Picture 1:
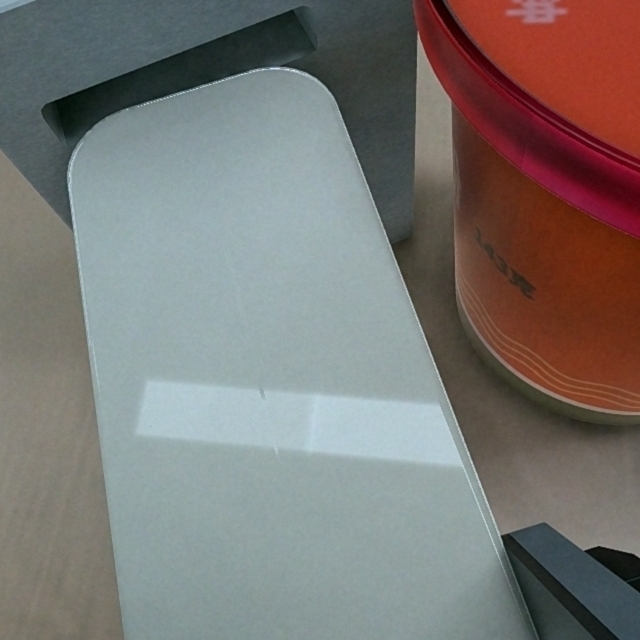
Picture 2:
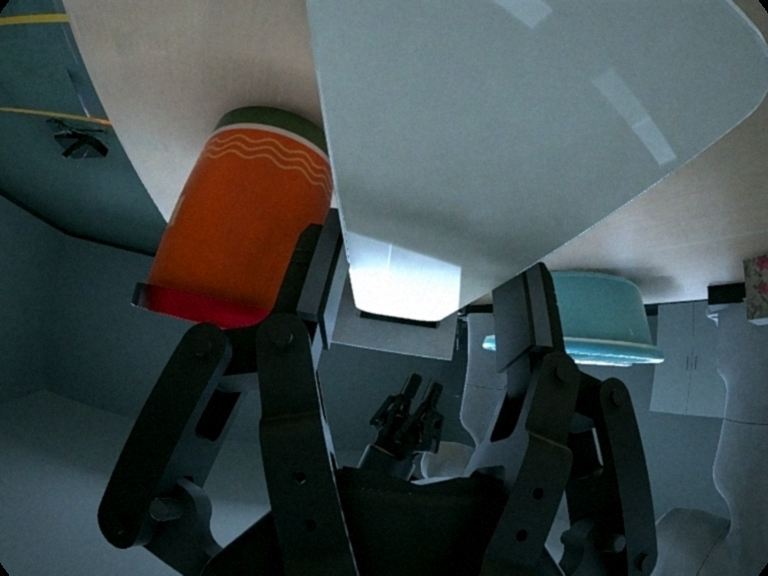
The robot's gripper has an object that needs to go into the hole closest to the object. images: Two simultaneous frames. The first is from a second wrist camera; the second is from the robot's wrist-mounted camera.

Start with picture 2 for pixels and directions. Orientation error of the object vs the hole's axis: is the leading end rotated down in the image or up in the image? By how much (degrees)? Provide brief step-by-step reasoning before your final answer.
Leading end at (398, 310)
50 mm back along its center line: (408, 294)
If it were straight, that would be at (395, 297)
The difference has a component of 3.4 px up in the image
At about 2.18 px/mm, that's 3.4 / 2.18 = 1.6 mm
Its rear end leans asin(1.6 / 50) = 2° that way, so its leading end points down in the image
So: Down, 2°

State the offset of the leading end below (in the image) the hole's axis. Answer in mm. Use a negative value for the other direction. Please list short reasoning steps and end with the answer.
Leading end at (398, 310), hole at (397, 314)
Gap along the axis ≈ 4.2 mm
Pushed straight in, it lands at (398, 311)
Its miss has a component of 2.6 px up in the image
Scale that way ≈ 1.61 px/mm
Offset = 2.6 / 1.61 = 1.6 mm
So: -1.6

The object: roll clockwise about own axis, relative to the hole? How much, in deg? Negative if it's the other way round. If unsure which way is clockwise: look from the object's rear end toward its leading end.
-1

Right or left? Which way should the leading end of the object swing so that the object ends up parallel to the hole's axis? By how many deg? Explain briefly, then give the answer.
Leading end at (398, 310)
50 mm back along its center line: (408, 294)
If it were straight, that would be at (395, 297)
The difference has a component of 12.9 px right
At about 2.21 px/mm, that's 12.9 / 2.21 = 5.8 mm
Its rear end leans asin(5.8 / 50) = 7° that way, so its leading end points left
So: Right, 7°
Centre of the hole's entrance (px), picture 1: (185, 77)
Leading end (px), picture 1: (192, 99)
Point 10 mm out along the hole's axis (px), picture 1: (199, 112)
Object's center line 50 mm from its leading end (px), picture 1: (250, 332)
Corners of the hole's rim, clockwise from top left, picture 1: (35, 107), (311, 2), (318, 50), (65, 148)
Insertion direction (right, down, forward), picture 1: [-0.37, -0.82, 0.44]
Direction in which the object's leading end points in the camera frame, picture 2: [-0.05, 0.22, 0.97]
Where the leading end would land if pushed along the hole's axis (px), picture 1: (186, 85)

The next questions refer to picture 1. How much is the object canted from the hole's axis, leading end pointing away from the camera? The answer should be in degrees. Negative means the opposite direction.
-3

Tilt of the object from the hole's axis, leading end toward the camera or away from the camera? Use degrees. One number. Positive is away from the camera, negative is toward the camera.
-3
